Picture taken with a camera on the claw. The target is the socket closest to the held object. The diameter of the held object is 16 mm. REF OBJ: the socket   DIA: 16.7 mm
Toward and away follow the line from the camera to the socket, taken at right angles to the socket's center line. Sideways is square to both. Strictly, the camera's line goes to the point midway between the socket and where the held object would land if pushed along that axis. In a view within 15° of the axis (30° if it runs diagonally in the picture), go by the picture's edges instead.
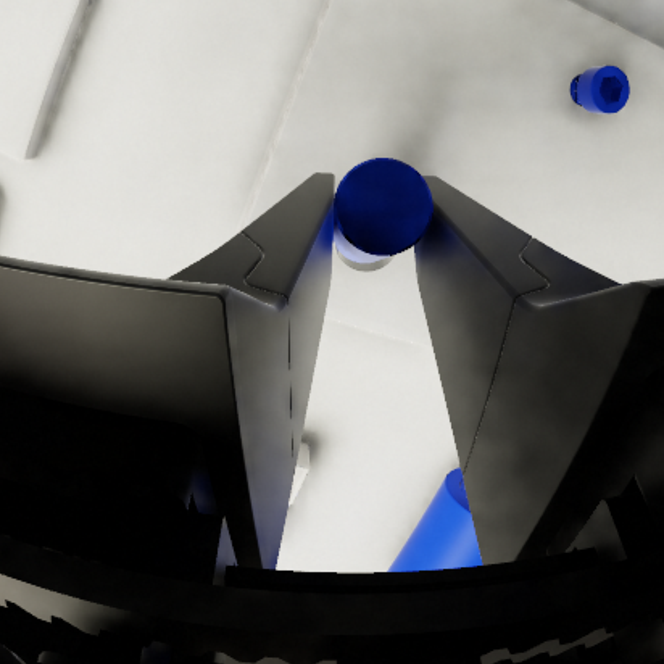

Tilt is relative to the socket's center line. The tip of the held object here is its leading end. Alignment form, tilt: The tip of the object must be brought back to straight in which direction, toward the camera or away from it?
The tip must be brought back 17.8° toward the camera.
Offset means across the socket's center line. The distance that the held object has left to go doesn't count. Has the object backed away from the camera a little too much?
No
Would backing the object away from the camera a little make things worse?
No
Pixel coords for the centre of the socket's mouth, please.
(368, 240)
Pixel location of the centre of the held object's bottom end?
(364, 230)
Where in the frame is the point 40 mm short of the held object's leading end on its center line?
(379, 212)
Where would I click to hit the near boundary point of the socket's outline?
(352, 213)
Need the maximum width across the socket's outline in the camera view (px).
65 px
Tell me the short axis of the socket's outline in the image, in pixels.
61 px
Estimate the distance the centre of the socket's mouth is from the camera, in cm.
14.7 cm
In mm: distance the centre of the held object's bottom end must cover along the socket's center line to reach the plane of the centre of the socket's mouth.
6.9 mm
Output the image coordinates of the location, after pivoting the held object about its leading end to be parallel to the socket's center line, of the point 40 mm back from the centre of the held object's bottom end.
(395, 282)
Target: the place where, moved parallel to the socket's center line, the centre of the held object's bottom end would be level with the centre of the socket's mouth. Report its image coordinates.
(361, 224)
